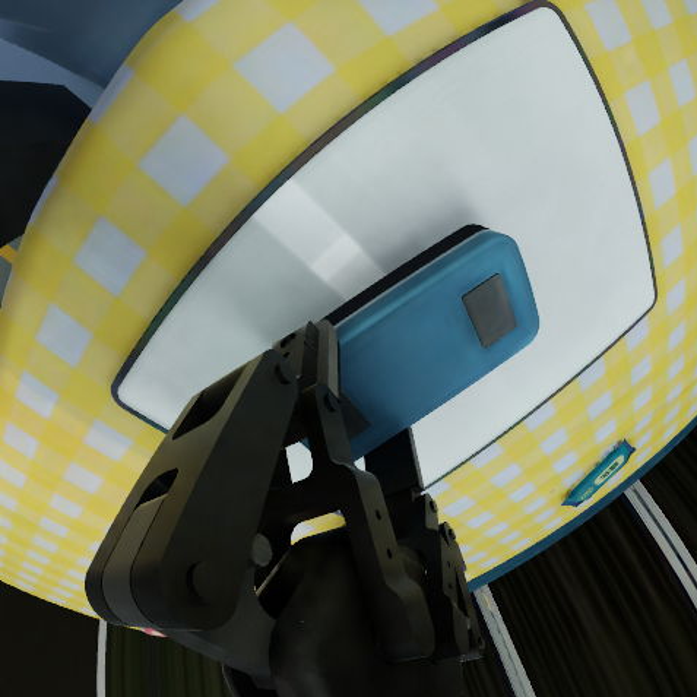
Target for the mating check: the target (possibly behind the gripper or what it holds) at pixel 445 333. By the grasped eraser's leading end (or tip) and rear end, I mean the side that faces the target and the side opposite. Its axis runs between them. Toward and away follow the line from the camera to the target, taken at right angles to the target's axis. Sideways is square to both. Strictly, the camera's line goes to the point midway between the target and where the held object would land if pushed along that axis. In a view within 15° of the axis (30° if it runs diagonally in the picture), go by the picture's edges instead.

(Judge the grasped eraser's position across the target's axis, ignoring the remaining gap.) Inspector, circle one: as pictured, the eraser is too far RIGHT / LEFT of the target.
Left
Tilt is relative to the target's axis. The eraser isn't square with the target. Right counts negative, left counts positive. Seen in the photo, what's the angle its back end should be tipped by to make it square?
5°
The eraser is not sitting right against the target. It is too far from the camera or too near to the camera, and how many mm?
Too near to the camera, by 34 mm.
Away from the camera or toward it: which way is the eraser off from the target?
toward
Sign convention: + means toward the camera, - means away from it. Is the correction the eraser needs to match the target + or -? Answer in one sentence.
The correction is -.
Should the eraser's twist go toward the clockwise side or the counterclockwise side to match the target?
counterclockwise
